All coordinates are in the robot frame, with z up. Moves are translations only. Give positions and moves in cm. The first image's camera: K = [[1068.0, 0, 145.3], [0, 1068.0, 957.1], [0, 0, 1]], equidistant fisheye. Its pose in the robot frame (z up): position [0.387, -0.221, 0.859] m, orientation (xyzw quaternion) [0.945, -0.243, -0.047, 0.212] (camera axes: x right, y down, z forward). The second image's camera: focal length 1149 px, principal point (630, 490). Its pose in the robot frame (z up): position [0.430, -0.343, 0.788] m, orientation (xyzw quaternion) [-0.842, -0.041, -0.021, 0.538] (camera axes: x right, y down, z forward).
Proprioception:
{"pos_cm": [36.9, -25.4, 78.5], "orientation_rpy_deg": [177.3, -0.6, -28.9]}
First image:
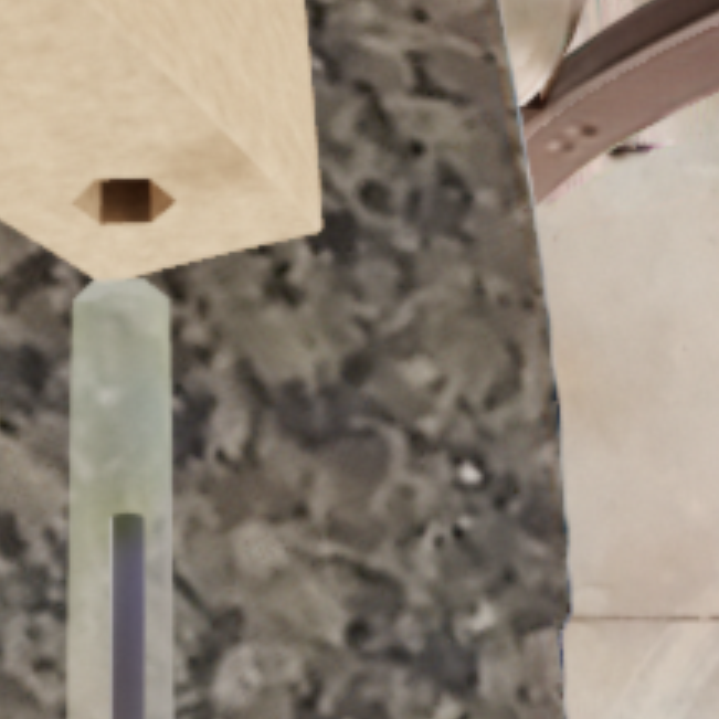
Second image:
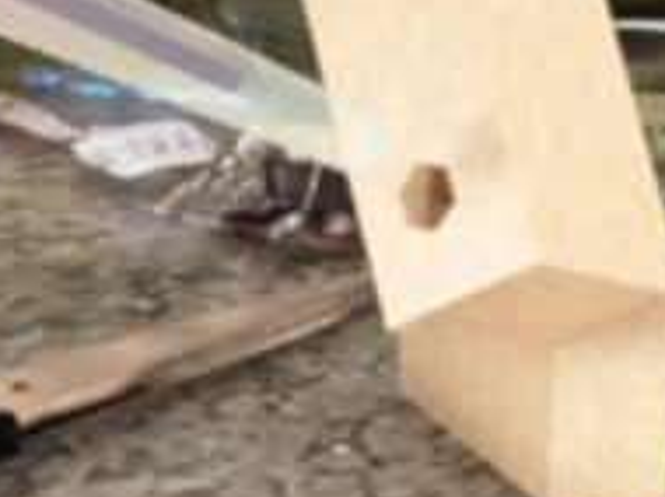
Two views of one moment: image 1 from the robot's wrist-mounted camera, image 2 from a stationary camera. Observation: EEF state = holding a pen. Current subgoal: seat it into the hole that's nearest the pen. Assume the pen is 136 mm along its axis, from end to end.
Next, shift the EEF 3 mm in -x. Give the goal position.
[36.6, -25.4, 78.5]
